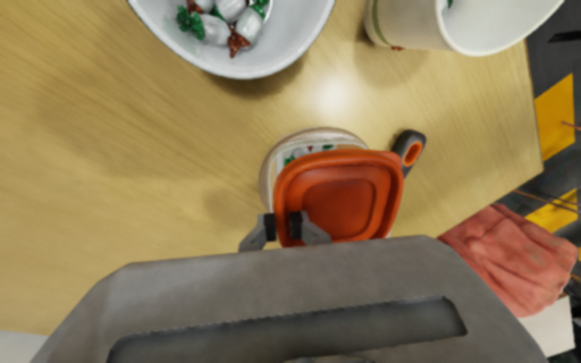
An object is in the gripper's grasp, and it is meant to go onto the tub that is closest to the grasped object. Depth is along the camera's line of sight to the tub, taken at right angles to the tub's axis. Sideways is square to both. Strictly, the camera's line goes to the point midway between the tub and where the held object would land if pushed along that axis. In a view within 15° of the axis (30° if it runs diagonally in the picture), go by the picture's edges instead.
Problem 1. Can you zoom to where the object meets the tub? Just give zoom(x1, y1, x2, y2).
zoom(230, 70, 430, 270)
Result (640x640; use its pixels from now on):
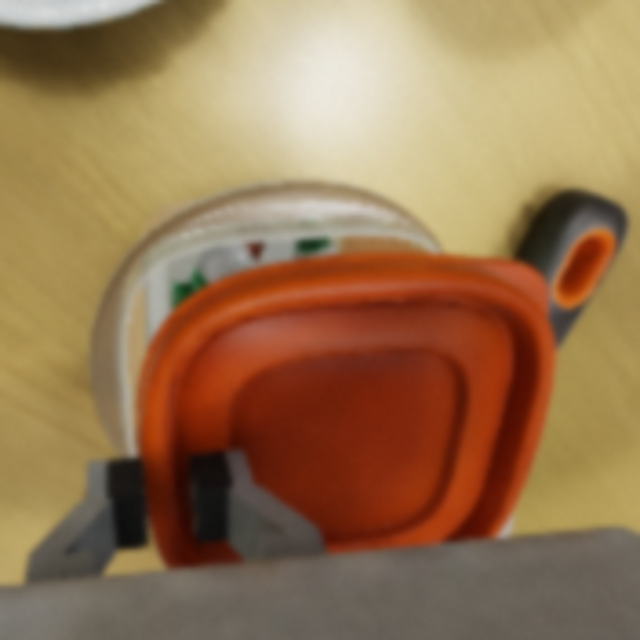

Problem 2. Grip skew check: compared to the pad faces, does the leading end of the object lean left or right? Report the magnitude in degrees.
0 deg

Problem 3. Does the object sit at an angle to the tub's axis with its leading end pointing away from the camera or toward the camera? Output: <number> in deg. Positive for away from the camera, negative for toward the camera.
+4

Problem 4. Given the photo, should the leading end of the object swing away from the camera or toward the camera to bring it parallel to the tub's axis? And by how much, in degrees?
4 deg toward

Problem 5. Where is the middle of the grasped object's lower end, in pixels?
[341, 435]

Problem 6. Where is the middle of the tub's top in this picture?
[286, 388]

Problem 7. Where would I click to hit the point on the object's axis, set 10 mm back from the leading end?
[353, 456]

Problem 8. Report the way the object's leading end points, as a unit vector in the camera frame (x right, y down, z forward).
[-0.11, -0.48, 0.87]

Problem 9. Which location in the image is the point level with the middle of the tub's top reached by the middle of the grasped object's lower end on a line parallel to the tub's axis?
[313, 385]
